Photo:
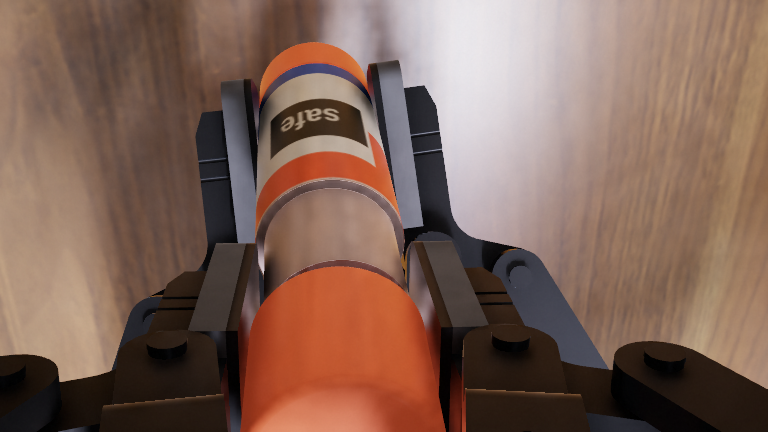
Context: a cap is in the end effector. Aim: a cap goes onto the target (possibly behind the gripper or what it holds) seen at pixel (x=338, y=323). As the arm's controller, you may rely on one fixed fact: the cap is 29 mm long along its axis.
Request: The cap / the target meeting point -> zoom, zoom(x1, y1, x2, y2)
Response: zoom(190, 112, 510, 432)
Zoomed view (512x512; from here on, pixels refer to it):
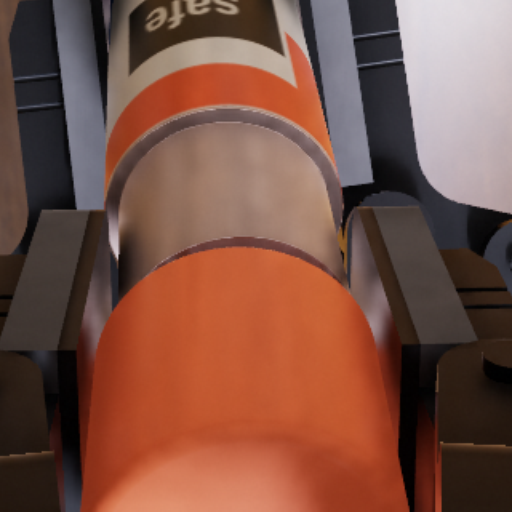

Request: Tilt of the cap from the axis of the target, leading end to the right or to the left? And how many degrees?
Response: Right, 1.5°

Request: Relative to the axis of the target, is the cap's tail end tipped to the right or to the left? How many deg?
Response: Left, 1.5°

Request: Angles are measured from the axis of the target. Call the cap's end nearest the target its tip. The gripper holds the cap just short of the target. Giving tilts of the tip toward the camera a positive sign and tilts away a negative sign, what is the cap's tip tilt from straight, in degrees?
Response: -5.1°

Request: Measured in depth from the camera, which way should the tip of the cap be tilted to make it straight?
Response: Toward the camera

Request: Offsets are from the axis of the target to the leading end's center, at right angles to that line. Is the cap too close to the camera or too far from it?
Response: Too close

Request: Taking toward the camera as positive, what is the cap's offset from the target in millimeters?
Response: 1 mm
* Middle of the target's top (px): (238, 338)
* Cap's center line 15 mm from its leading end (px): (241, 465)
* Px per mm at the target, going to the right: 10.1
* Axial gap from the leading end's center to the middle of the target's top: 6 mm
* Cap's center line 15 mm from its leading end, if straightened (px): (247, 477)
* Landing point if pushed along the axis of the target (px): (232, 332)
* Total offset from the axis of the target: 1 mm
